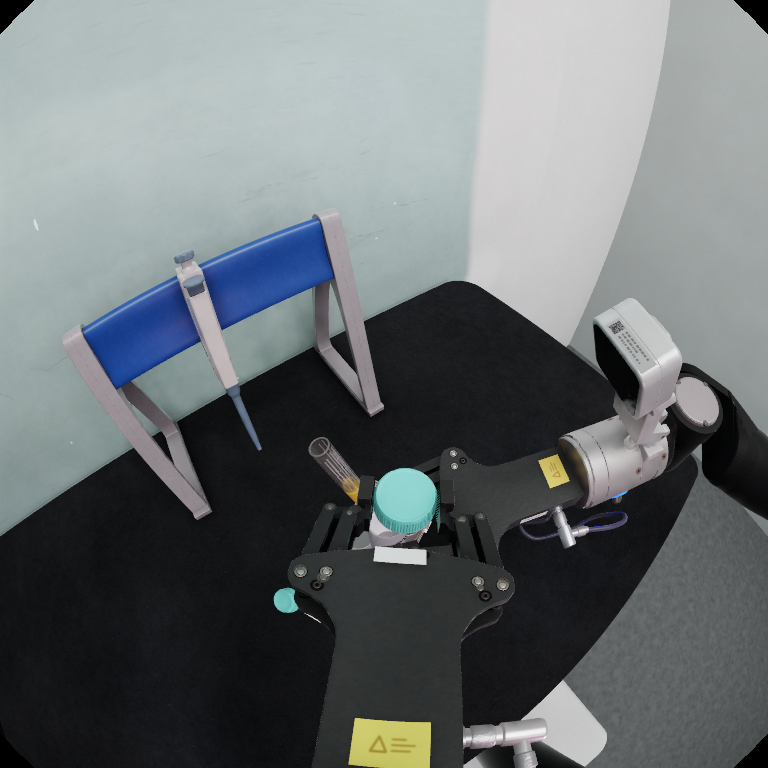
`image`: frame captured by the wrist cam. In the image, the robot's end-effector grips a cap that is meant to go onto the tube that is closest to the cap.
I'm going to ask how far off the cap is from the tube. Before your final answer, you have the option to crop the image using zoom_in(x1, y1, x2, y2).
zoom_in(340, 420, 490, 570)
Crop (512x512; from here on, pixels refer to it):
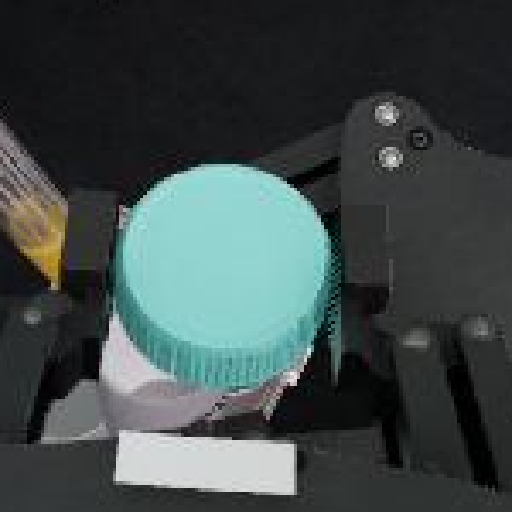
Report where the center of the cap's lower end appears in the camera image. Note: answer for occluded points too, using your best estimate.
[220, 288]
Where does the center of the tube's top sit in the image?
[161, 331]
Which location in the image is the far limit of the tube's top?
[165, 260]
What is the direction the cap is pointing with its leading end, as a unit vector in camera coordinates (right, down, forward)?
[0.00, 0.66, 0.75]
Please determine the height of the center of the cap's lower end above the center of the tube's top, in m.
0.027 m
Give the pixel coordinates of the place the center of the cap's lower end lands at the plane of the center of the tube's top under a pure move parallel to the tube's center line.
[214, 337]
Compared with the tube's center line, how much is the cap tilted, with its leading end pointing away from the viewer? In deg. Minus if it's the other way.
-3
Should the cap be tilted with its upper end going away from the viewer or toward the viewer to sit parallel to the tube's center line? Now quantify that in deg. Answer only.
Toward, 3°
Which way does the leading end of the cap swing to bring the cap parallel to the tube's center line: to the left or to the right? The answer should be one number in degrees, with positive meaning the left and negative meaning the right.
0
